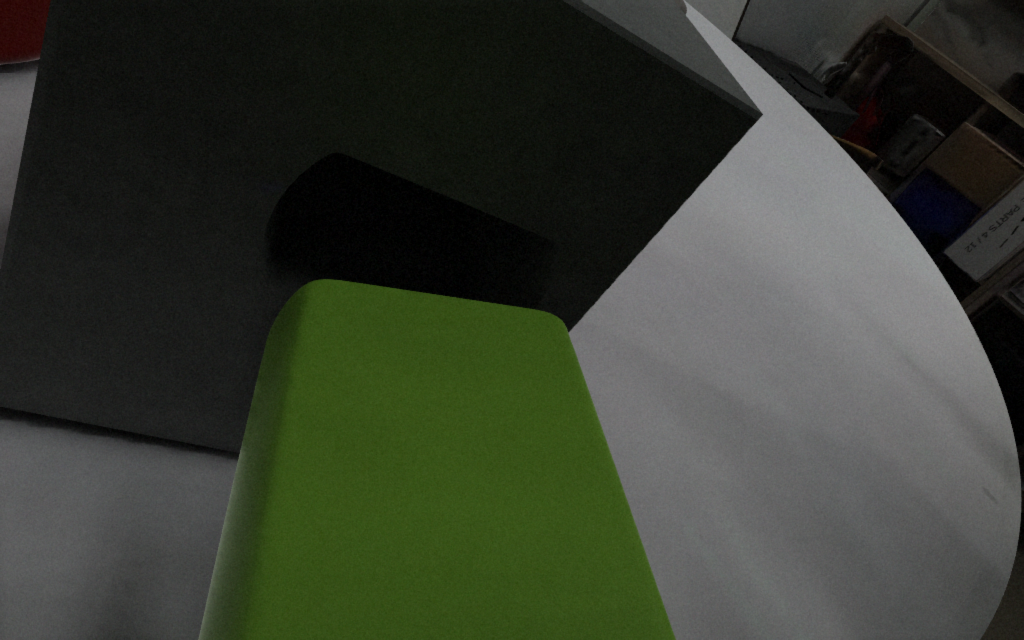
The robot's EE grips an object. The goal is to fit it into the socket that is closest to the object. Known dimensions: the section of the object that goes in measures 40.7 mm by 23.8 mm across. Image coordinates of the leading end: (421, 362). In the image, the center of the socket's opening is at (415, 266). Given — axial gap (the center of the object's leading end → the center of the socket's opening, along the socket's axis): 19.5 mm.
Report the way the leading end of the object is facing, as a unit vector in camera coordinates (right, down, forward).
[-0.14, -0.66, 0.74]
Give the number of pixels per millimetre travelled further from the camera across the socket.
5.2
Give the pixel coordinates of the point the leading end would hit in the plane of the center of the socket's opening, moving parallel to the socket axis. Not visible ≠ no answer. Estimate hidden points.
(413, 263)
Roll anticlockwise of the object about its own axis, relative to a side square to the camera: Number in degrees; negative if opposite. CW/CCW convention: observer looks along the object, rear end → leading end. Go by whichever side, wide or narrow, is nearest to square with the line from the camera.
-14.9
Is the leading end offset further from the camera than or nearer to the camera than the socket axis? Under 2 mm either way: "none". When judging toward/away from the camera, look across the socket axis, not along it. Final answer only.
none
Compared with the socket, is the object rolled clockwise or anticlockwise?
Anticlockwise
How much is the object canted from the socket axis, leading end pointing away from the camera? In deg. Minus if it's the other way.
3.6
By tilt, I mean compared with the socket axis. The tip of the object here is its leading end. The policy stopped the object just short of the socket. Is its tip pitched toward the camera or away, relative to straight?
Its tip is pitched away from the camera.
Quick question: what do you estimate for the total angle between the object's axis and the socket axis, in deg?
3.6°
